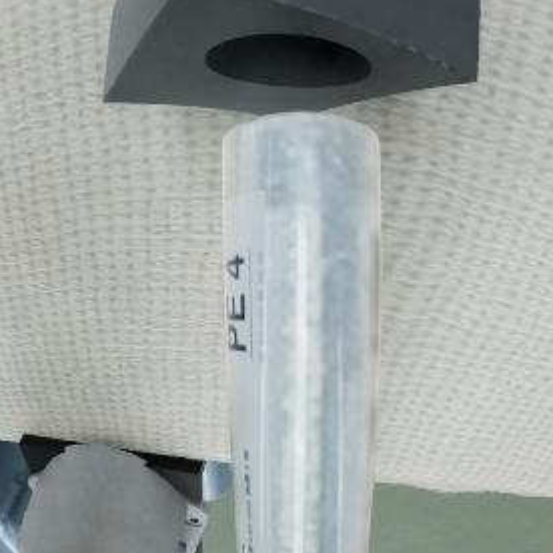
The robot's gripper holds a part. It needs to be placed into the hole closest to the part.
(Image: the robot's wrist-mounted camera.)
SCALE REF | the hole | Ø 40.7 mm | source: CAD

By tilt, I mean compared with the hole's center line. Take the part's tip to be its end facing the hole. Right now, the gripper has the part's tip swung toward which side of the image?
Left
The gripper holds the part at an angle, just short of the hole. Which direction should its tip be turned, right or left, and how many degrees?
Right, 5 degrees
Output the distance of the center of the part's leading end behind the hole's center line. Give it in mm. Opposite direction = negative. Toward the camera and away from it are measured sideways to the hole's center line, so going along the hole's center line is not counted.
0
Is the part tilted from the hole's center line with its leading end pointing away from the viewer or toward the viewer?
away
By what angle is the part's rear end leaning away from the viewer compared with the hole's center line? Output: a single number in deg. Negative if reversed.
-10
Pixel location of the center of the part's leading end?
[300, 138]
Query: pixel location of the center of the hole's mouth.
[288, 64]
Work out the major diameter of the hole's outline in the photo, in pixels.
168
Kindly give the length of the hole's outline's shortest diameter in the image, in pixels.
53
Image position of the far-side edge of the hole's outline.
[287, 86]
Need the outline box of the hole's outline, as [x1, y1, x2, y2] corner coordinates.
[204, 33, 372, 87]
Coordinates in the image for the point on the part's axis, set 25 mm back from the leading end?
[302, 231]
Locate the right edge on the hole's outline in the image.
[371, 73]
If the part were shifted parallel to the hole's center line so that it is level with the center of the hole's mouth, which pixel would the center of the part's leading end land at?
[306, 65]
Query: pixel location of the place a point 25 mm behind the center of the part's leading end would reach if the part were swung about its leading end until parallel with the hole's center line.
[293, 232]
